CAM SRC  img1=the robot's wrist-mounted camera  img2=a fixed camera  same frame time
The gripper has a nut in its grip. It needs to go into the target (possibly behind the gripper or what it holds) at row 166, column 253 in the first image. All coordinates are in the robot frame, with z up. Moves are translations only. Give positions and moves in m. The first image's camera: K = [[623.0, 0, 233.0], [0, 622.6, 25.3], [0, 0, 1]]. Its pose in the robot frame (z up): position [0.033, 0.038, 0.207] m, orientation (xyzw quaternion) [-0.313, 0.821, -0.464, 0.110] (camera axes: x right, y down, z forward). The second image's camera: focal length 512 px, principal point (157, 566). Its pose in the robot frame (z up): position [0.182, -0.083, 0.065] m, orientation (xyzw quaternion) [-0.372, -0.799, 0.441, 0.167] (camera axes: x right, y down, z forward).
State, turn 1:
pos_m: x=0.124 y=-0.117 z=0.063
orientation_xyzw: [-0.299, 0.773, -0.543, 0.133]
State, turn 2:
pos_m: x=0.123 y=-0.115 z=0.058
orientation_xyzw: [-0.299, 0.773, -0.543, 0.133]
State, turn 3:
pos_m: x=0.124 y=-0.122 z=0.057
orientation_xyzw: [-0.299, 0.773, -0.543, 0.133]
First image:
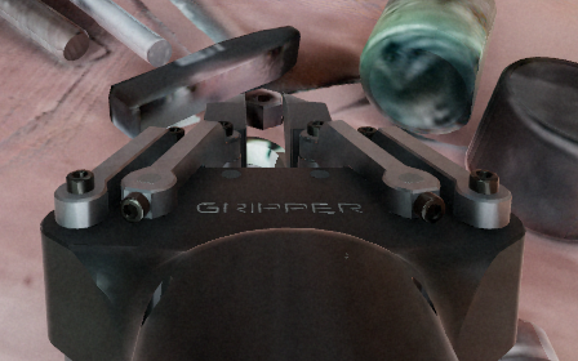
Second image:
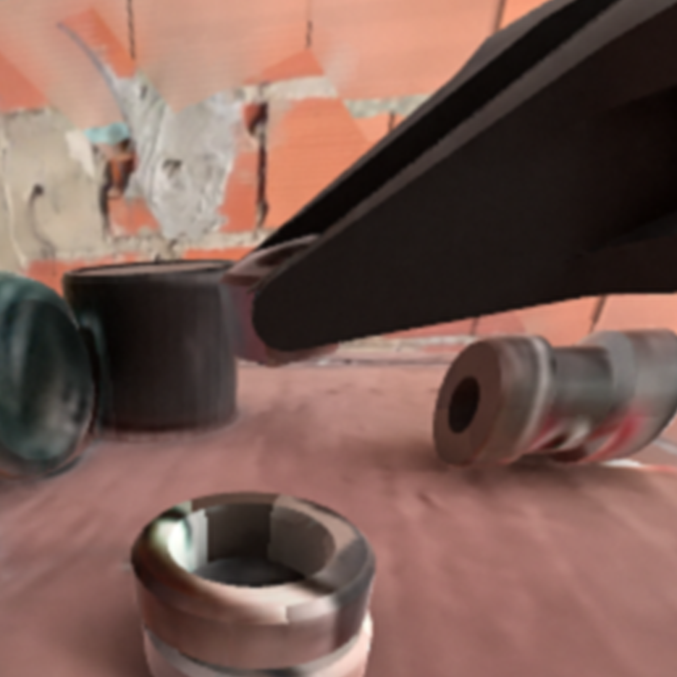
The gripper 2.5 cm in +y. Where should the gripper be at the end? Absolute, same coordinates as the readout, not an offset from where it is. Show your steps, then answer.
Now at x=0.124 y=-0.122 z=0.057
Move by x=0.000 y=0.025 z=0.000
x: 0.124 + 0.000 = 0.124
y: -0.122 + 0.025 = -0.097
z: 0.057 + 0.000 = 0.057
Answer: x=0.124 y=-0.097 z=0.057

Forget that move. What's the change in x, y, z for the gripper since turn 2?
x=0.001 y=-0.007 z=-0.001

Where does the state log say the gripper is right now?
x=0.124 y=-0.122 z=0.057

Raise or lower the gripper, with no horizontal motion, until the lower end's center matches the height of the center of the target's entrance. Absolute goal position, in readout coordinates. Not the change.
x=0.124 y=-0.122 z=0.028
